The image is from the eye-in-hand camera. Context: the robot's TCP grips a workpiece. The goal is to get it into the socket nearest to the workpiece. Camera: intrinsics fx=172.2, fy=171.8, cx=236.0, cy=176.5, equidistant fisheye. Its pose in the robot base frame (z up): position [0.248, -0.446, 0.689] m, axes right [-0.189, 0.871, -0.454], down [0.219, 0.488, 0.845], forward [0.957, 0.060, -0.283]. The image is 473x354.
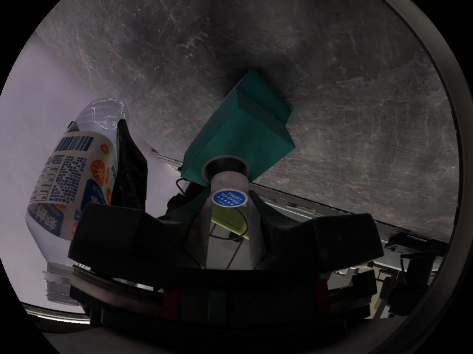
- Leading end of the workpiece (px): (229, 182)
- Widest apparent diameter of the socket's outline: 43 px
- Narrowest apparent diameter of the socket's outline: 28 px
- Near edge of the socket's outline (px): (224, 157)
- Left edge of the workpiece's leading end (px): (211, 182)
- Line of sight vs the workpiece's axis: 55°
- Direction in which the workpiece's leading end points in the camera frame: [0.00, -0.80, 0.60]
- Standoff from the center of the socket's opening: 1.5 mm
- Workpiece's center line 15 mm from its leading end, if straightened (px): (231, 198)
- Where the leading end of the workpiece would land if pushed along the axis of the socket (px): (229, 181)
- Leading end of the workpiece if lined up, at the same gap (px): (226, 174)
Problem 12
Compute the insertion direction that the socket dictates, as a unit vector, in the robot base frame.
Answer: [0.45, -0.41, -0.80]
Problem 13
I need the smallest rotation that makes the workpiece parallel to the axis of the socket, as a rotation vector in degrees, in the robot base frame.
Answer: [-4, -3, 0]
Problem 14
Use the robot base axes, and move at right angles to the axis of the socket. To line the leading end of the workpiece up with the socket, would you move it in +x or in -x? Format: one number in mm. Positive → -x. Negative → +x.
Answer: 9.2
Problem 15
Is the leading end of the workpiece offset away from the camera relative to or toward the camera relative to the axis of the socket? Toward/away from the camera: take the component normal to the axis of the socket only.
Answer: Away
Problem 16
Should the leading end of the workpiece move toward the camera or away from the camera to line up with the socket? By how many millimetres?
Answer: Toward, 10.9 mm
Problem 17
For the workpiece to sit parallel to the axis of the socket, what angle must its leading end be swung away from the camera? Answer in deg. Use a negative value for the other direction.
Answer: 2
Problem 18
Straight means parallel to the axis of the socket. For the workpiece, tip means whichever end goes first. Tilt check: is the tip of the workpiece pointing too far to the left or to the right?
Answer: right
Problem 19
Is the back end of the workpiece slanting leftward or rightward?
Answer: It slants leftward.
